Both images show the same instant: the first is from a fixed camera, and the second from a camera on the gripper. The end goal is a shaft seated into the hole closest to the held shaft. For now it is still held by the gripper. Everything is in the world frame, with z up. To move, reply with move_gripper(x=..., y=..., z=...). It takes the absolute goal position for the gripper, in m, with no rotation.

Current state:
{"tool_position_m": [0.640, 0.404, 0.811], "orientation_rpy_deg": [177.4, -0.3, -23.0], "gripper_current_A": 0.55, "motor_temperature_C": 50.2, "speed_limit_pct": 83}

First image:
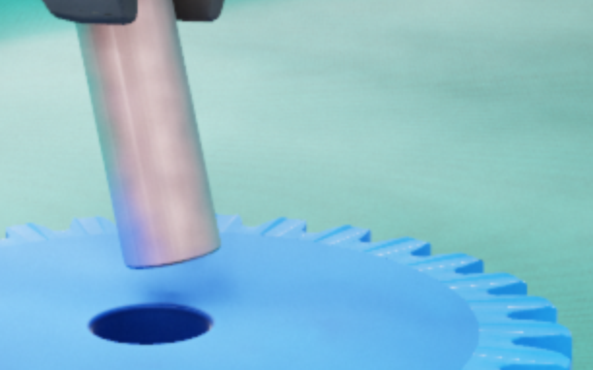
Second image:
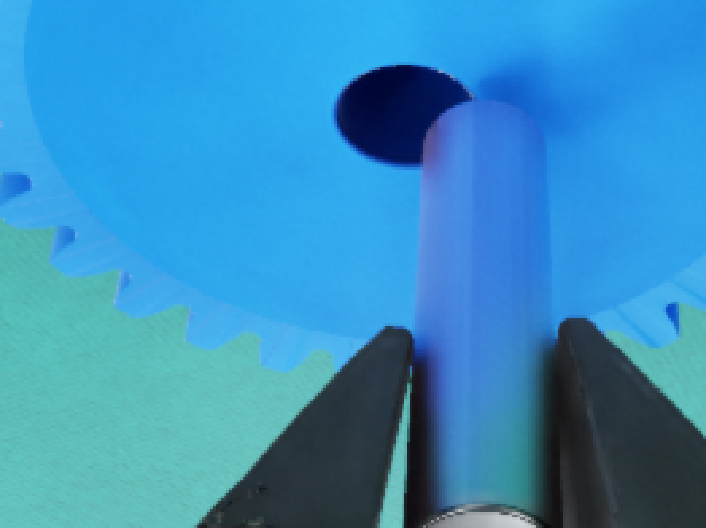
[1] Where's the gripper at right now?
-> [0.640, 0.404, 0.811]

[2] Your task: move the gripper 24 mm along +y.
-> move_gripper(x=0.640, y=0.428, z=0.811)

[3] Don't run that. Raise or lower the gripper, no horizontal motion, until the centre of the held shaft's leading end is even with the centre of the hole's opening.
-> move_gripper(x=0.640, y=0.404, z=0.805)
